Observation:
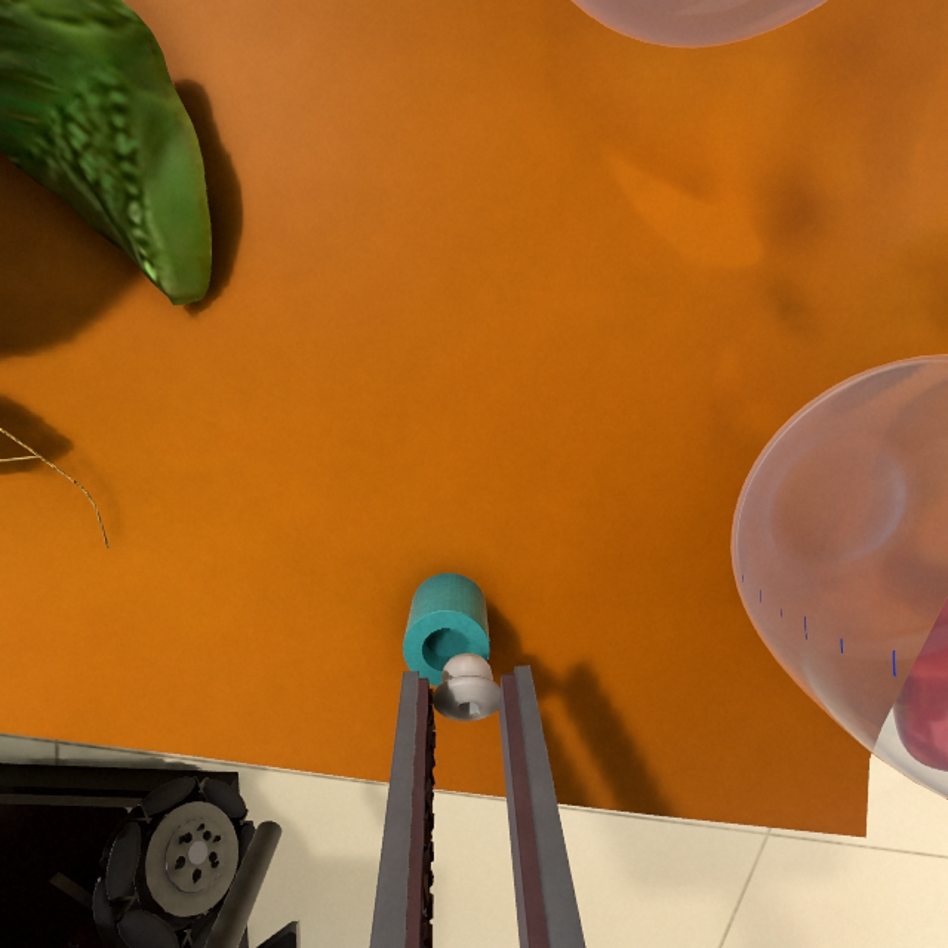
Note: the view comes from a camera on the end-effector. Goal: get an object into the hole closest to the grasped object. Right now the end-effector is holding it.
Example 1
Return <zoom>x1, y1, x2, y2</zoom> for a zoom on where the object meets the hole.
<zoom>380, 580, 540, 740</zoom>
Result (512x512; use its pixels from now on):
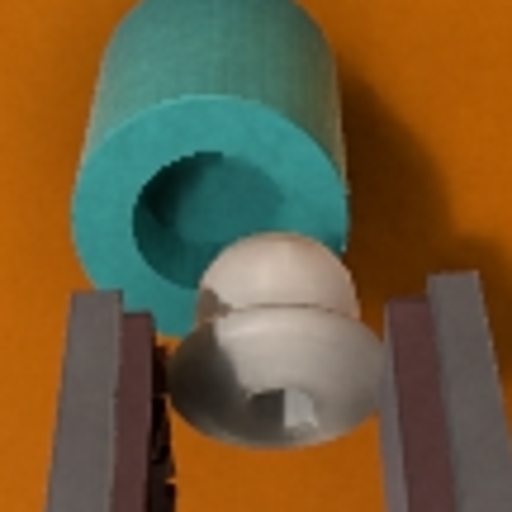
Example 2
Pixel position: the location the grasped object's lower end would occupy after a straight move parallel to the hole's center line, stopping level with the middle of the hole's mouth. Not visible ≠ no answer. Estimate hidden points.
(274, 193)
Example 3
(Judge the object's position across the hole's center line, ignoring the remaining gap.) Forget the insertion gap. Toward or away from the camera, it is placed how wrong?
Too much toward the camera
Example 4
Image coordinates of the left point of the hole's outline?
(131, 222)
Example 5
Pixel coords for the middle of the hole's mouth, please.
(210, 223)
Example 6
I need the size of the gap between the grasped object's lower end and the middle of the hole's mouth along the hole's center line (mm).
10.6 mm
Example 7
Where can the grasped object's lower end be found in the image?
(275, 269)
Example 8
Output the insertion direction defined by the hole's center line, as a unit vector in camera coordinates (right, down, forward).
[-0.02, -0.23, 0.97]
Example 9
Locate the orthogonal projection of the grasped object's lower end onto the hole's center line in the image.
(205, 301)
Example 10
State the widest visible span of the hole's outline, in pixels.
157 px
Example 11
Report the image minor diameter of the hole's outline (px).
138 px
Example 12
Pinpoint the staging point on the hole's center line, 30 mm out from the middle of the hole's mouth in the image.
(195, 486)
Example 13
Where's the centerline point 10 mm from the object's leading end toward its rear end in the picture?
(278, 388)
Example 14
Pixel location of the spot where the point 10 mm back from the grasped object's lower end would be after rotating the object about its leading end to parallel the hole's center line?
(276, 354)
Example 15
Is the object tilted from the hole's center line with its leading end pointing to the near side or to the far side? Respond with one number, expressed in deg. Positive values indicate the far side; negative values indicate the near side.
-21
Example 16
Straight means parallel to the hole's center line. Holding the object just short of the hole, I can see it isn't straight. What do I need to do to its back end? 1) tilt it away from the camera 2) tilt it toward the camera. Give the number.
2
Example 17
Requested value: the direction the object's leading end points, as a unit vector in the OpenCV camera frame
[-0.04, -0.57, 0.82]
